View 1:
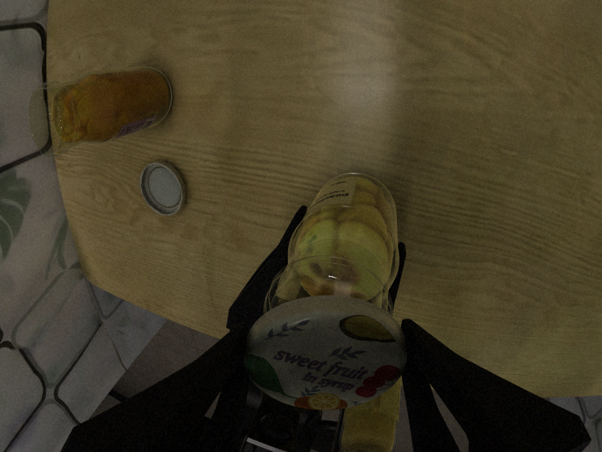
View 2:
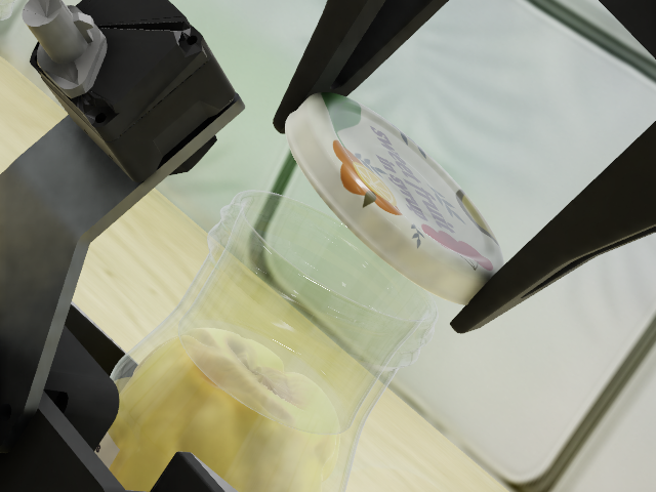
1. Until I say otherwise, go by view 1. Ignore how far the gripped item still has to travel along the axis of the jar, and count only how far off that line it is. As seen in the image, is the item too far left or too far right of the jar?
Too far right
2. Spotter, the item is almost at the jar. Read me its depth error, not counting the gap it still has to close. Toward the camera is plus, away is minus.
+1.0 mm
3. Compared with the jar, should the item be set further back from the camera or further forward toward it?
Further back
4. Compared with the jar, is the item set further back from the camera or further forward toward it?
Further forward
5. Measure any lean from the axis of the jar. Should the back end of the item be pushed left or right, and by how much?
Left, 12°
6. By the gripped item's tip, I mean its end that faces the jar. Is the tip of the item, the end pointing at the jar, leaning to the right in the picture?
No
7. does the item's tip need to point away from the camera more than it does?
no
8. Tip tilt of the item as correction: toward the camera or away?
As correction, the tip should be tilted 3° toward the camera.
